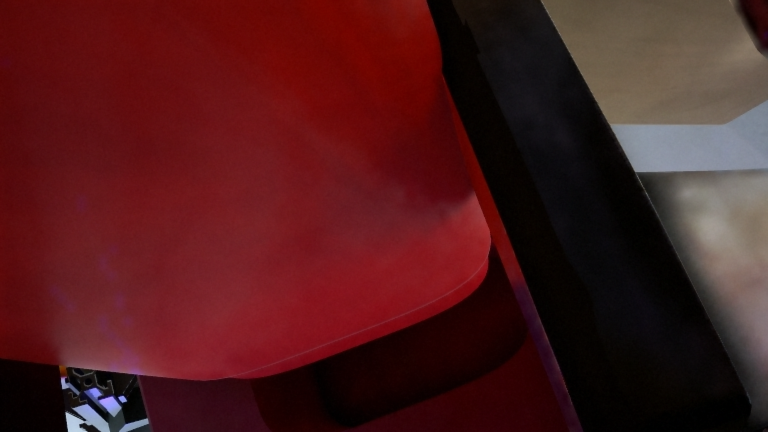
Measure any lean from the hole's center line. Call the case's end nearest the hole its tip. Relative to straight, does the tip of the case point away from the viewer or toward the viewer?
away

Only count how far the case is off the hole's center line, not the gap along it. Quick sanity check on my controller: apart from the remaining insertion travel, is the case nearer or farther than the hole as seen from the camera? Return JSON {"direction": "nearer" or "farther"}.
{"direction": "farther"}

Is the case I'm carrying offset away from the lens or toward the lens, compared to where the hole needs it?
It's offset away from the lens.

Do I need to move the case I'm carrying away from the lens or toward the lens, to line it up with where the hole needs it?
I need to move it toward the lens.

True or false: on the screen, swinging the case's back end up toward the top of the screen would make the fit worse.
True

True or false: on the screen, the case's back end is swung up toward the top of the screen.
True

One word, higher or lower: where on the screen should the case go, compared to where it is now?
lower

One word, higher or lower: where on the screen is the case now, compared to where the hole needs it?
higher

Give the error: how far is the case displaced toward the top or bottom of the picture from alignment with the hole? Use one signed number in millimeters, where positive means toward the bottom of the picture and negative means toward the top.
-6.6 mm
